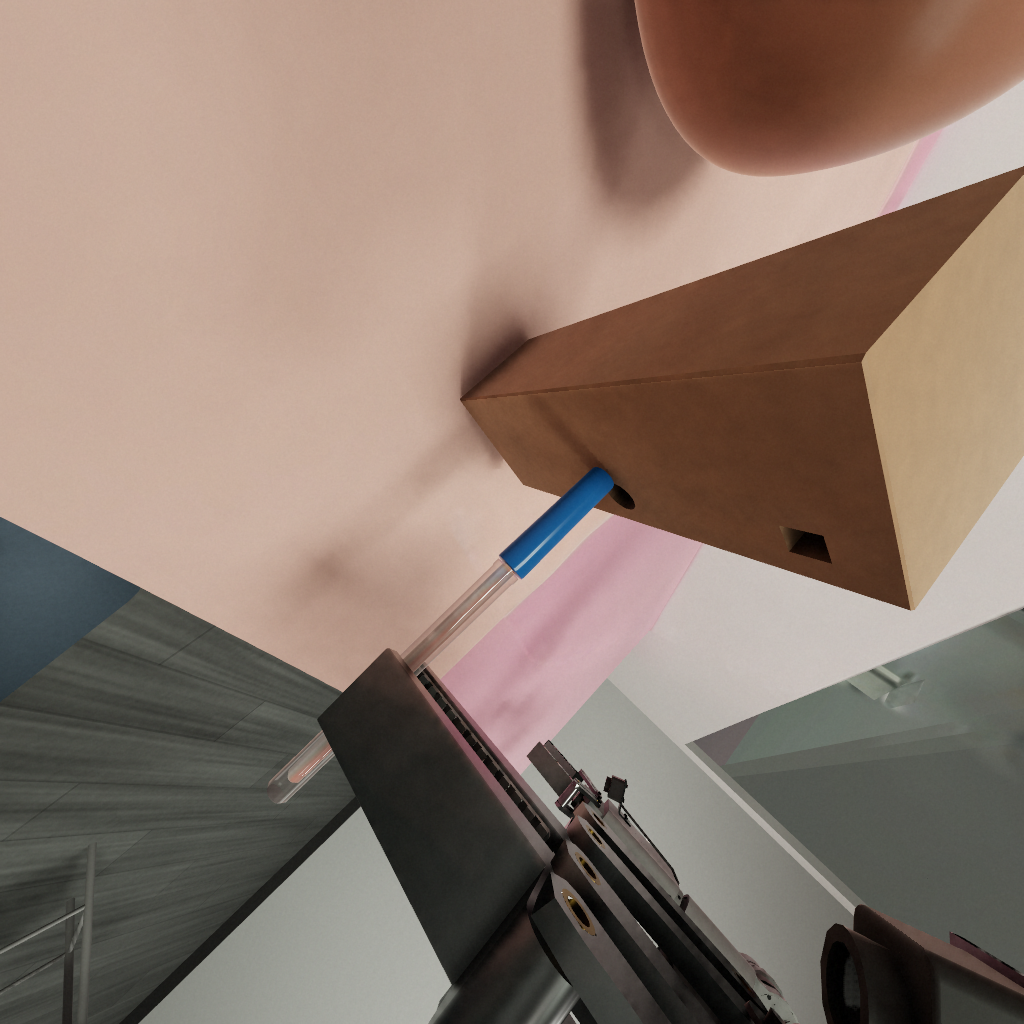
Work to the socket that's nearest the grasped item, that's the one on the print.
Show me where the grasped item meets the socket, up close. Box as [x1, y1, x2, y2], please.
[520, 440, 690, 610]
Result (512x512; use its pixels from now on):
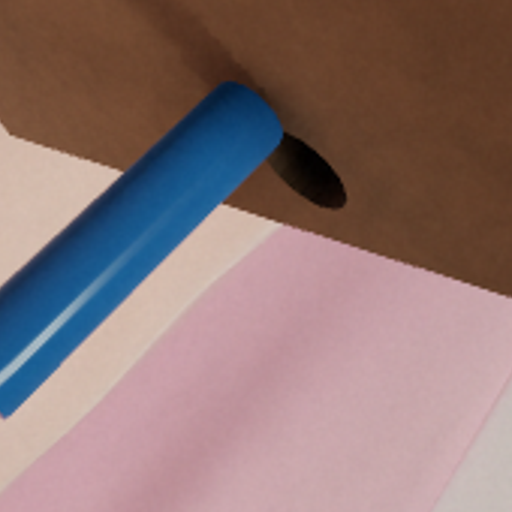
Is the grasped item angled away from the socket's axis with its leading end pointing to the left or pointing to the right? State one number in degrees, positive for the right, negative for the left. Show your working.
Leading end at [254, 109]
30 mm back along its center line: [48, 307]
If it were straight, that would be at [53, 311]
The difference has a component of 6.4 px to the left
At about 10.15 px/mm, that's 6.4 / 10.15 = 0.6 mm
Its tail end leans asin(0.6 / 30) = 1° that way, so its leading end points to the right
Answer: 1
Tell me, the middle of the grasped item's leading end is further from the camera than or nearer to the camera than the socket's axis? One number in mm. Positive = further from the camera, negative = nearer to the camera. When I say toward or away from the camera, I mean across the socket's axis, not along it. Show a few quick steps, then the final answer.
Leading end at [254, 109], socket at [302, 169]
Gap along the axis ≈ 0.2 mm
Pushed straight in, it lands at [255, 108]
Its miss has a component of 13.5 px nearer to the camera
Scale that way ≈ 3.88 px/mm
Offset = 13.5 / 3.88 = 3.5 mm
Answer: -3.5
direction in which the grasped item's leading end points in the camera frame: [0.72, -0.67, 0.18]
